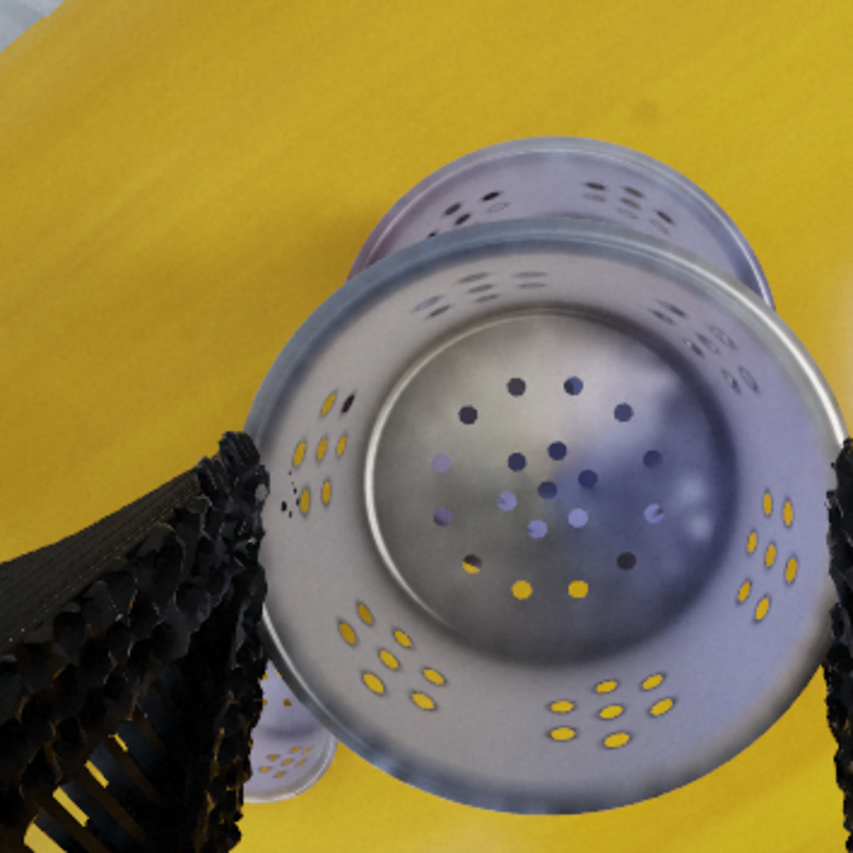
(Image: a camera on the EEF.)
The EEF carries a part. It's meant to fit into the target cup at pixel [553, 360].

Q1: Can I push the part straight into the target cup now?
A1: No. Swing the part's rear end 3.8 degrees to the left, pivoting on its leading end. Shift the part 20.5 mm toward the top of the picture. Then guide it straight in.
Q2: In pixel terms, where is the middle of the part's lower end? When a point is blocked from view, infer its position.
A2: (547, 489)
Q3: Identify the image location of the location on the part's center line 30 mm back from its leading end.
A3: (545, 531)
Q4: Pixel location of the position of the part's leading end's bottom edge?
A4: (548, 663)
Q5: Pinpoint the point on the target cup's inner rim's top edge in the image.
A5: (554, 151)
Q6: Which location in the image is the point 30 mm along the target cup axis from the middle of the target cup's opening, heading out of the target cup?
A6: (536, 366)
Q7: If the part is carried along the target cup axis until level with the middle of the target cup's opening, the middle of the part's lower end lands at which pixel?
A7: (549, 485)
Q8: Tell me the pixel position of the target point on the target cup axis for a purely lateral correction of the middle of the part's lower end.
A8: (551, 360)
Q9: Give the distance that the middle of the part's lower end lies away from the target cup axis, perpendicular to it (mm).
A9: 20.5 mm
